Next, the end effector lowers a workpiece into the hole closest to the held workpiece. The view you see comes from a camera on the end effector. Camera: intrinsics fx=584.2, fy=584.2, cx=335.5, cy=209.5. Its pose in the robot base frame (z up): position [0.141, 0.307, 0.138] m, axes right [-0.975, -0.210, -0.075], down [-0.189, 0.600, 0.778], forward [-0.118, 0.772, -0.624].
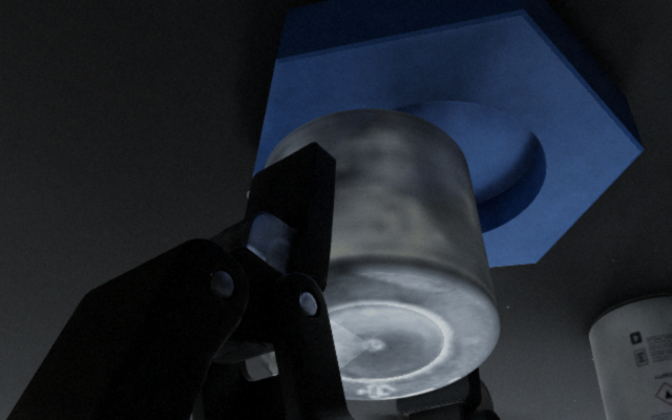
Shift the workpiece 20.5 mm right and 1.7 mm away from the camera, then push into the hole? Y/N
No. Tilt the workpiece's back end 4° left and 4° away from the camera, pivoting on its leading end. Then make that move, and guide it straight in.
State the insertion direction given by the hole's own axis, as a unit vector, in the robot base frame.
[0.00, 0.00, -1.00]
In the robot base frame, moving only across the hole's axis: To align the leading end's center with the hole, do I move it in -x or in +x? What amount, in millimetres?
20.2 mm -x
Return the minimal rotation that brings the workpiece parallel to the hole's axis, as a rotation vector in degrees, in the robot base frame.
[-5, 3, 0]
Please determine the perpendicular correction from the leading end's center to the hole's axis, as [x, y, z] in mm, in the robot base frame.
[-20.2, -3.9, 0.0]
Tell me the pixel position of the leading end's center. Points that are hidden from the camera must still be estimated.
x=357, y=190
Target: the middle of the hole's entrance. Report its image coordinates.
x=428, y=179
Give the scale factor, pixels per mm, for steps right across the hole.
3.4
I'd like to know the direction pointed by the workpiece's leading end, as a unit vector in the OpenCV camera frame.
[0.01, -0.73, 0.69]
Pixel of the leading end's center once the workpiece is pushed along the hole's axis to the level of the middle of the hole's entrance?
x=358, y=175
